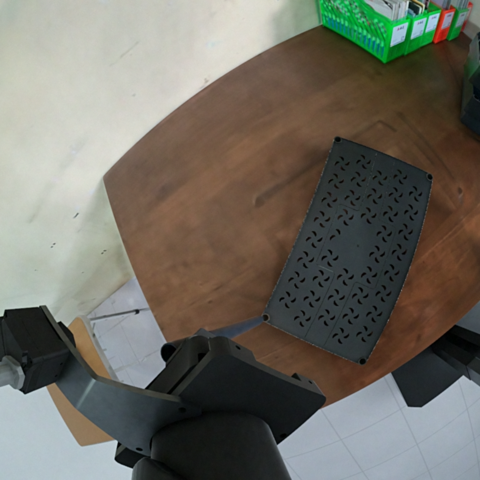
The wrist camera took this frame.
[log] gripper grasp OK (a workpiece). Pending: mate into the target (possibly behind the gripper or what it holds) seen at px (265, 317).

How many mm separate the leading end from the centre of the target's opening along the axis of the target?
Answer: Can't tell exactly from this far: probably 19 to 65 mm. A closer look would settle it.
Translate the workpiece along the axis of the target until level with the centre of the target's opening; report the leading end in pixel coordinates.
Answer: (264, 316)
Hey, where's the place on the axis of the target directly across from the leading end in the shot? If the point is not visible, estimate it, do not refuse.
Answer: (261, 321)
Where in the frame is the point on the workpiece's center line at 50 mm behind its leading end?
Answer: (253, 322)
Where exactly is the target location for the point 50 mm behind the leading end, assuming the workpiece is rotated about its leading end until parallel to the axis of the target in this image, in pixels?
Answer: (252, 325)
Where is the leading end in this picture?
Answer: (259, 319)
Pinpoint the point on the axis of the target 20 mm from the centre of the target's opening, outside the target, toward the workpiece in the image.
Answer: (262, 319)
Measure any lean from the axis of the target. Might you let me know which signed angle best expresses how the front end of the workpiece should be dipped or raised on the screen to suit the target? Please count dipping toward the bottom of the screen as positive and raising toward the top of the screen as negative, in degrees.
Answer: -6°
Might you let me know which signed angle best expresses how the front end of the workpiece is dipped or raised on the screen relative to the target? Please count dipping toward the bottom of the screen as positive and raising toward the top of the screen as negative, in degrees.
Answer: +6°
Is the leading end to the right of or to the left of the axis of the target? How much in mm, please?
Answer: left, 2.2 mm
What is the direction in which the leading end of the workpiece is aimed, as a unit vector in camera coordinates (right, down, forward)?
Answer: [0.29, 0.23, 0.93]
